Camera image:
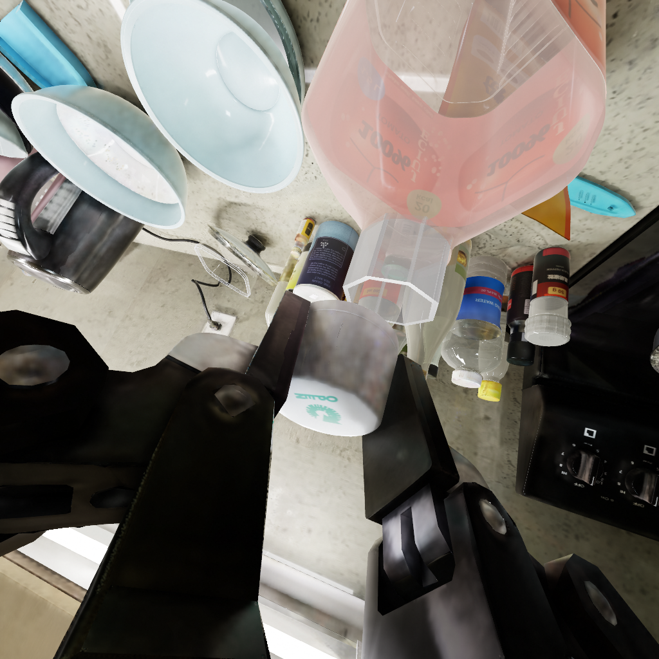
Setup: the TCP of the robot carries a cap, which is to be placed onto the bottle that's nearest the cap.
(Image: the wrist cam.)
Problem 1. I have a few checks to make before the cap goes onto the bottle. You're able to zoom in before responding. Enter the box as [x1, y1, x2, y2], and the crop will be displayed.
[200, 210, 490, 500]
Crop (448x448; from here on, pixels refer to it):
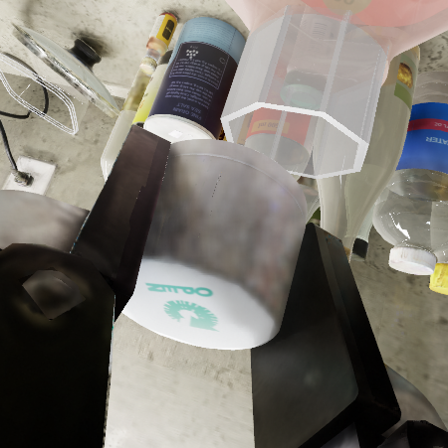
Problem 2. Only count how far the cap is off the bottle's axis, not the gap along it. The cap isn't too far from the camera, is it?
Yes, it is.
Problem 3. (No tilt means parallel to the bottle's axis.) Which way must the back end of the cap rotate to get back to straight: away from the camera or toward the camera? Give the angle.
Away from the camera, 21°
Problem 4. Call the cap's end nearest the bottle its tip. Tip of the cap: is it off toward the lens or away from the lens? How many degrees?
Away from the lens, 21°
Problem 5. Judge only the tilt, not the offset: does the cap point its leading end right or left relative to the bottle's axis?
Left
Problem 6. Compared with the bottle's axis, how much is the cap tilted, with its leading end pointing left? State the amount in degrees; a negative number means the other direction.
2
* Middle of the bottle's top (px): (291, 145)
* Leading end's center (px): (220, 201)
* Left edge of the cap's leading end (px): (139, 179)
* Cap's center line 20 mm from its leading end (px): (194, 292)
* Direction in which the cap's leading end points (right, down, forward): [0.25, -0.73, 0.64]
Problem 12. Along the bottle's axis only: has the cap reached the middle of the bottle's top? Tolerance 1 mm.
No
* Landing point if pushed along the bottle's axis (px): (236, 150)
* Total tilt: 21°
